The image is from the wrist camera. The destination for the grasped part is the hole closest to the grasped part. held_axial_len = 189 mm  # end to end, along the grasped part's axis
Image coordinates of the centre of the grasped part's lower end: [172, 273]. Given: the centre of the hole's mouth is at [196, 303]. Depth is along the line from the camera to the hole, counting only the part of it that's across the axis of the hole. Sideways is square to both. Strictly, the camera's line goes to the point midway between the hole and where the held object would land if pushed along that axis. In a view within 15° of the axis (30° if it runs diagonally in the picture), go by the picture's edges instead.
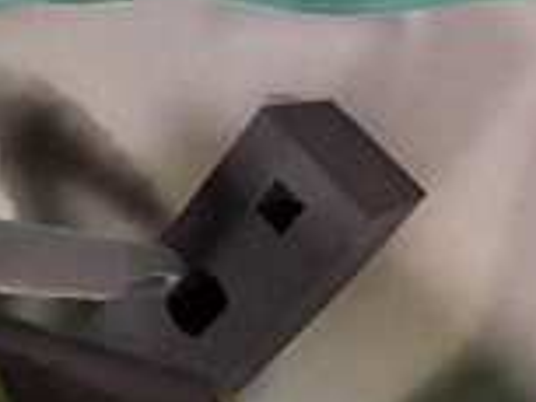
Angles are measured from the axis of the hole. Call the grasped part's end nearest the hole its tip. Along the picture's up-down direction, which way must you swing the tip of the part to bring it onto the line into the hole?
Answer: Upward
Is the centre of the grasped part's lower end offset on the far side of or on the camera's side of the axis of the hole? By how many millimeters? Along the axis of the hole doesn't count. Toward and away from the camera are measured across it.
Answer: far side, 1.1 mm
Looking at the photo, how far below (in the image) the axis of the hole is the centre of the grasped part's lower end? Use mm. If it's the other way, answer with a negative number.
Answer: -8.5
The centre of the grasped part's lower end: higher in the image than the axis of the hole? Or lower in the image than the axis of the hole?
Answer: higher
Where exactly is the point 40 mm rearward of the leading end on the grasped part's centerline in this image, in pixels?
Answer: [55, 262]
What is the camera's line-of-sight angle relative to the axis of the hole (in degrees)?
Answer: 35.8°
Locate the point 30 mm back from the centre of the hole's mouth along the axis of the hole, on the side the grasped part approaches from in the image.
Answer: [115, 332]
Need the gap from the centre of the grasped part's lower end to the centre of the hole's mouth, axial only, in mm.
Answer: 3.7 mm
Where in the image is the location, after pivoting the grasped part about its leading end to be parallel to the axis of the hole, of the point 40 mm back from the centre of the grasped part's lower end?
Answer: [55, 308]
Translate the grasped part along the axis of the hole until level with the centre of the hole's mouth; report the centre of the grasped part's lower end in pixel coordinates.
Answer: [181, 270]
